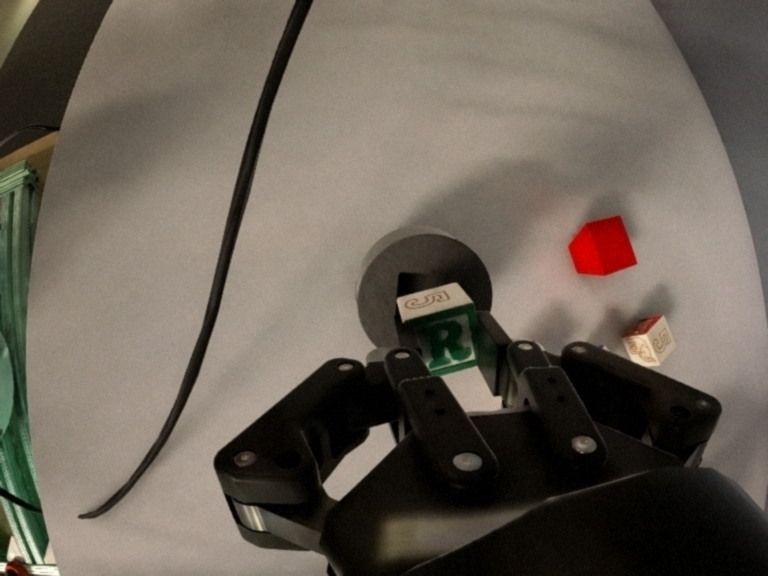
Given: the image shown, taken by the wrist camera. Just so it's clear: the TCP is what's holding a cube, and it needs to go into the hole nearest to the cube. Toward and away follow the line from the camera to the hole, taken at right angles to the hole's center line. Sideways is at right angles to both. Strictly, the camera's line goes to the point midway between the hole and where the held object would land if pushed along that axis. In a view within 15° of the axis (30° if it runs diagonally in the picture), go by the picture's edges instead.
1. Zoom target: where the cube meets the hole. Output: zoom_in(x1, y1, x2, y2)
zoom_in(360, 260, 480, 380)
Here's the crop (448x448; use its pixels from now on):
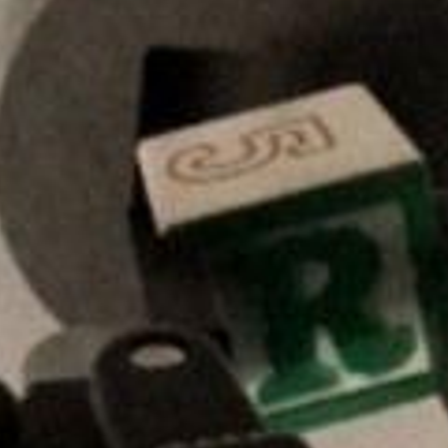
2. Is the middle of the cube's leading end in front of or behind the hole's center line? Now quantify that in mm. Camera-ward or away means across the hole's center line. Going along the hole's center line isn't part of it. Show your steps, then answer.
Leading end at (273, 216), hole at (249, 161)
Gap along the axis ≈ 13.3 mm
Pushed straight in, it lands at (256, 183)
Its miss has a component of 22.7 px away from the viewer
Scale that way ≈ 6.73 px/mm
Offset = 22.7 / 6.73 = 3.4 mm
Answer: 3.4 mm behind
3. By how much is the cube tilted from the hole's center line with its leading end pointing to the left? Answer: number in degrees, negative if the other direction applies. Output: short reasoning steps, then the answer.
Leading end at (273, 216)
30 mm back along its center line: (316, 311)
If it were straight, that would be at (321, 310)
The difference has a component of 5.4 px to the left
At about 8.97 px/mm, that's 5.4 / 8.97 = 0.6 mm
Its tail end leans asin(0.6 / 30) = 1° that way, so its leading end points to the right
Answer: -1
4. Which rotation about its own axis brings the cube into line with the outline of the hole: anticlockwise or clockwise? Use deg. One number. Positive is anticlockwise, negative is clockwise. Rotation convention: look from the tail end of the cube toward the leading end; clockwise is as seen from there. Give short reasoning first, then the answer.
Across its leading end, its midline runs from (161, 246) to (385, 186)
Matched to the hole, that would run from (158, 212) to (386, 220)
So it's rolled about 18° anticlockwise
Answer: -18
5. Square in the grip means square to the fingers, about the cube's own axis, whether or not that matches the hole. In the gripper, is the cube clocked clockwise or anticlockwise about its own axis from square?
Anticlockwise
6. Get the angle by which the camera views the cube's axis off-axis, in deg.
23
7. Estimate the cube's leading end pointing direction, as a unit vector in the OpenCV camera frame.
[-0.04, -0.28, 0.96]
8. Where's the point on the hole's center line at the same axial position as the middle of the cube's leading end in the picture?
(266, 193)
